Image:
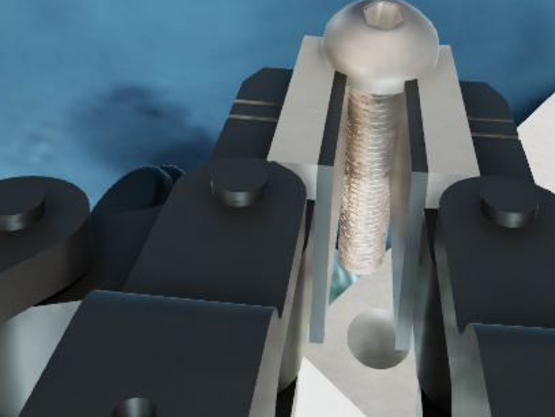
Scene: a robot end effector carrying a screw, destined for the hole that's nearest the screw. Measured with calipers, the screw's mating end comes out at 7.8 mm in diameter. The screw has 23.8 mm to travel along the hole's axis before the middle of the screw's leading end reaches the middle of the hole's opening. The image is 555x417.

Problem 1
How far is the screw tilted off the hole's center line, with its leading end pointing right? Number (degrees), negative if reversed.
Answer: 0.5
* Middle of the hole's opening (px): (379, 338)
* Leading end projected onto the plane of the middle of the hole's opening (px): (353, 325)
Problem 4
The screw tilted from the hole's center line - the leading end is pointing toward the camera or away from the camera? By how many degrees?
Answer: Toward, 0.3°
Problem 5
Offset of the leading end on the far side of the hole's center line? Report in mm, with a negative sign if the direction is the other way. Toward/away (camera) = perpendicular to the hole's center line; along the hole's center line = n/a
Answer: 1.6
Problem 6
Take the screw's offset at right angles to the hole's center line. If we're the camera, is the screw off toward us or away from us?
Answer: away from us
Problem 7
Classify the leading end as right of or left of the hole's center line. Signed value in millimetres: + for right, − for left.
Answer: -5.0
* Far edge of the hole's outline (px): (382, 308)
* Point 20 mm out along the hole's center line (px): (387, 282)
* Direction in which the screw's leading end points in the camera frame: [-0.02, 0.73, 0.69]
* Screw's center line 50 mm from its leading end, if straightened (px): (384, 43)
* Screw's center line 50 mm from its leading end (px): (380, 41)
